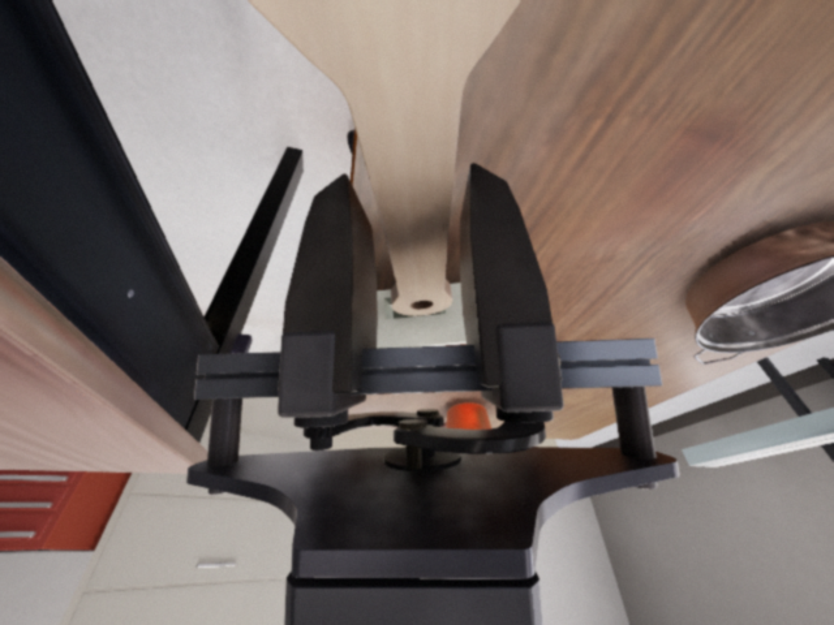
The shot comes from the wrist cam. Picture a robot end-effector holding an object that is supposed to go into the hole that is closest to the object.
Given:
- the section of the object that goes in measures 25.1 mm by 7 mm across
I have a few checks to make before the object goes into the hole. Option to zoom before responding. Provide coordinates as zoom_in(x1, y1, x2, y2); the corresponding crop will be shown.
zoom_in(320, 120, 550, 350)
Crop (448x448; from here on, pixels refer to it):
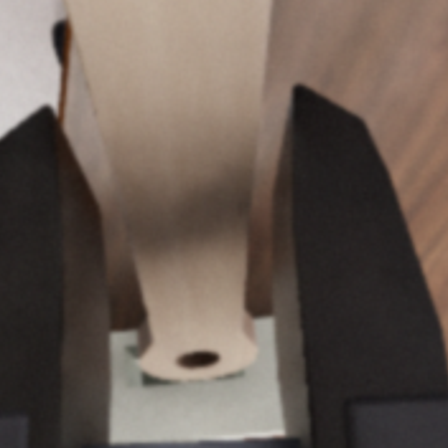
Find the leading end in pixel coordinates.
[199, 366]
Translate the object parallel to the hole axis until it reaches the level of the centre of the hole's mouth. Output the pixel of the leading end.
[199, 368]
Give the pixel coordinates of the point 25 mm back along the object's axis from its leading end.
[195, 320]
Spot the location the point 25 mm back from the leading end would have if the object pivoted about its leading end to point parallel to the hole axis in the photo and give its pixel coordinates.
[197, 349]
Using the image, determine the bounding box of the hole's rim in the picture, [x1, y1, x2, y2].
[123, 335, 245, 388]
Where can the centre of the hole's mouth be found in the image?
[183, 361]
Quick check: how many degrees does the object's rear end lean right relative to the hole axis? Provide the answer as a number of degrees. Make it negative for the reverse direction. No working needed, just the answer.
-1
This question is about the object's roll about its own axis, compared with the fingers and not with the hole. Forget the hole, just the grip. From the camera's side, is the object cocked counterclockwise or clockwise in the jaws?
counterclockwise
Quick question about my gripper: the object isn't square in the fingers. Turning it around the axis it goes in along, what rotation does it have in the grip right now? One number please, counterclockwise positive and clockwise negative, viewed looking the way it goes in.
4°
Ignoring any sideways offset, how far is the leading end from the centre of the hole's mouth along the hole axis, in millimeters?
Hard to tell when looking along the axis: roughly 0 to 7 mm. A look from the side would settle it.
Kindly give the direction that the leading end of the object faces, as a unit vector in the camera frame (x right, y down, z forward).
[0.05, 0.34, 0.94]
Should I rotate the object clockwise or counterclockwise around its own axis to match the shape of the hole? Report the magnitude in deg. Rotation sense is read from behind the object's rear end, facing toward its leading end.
0 deg
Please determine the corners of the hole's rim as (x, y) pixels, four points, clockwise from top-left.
[123, 346], [240, 335], [245, 376], [127, 388]
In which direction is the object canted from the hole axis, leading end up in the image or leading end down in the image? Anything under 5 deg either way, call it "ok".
down
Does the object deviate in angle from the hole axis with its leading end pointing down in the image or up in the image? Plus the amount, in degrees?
13 deg down
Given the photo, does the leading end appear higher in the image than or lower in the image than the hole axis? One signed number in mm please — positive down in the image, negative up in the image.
1.8
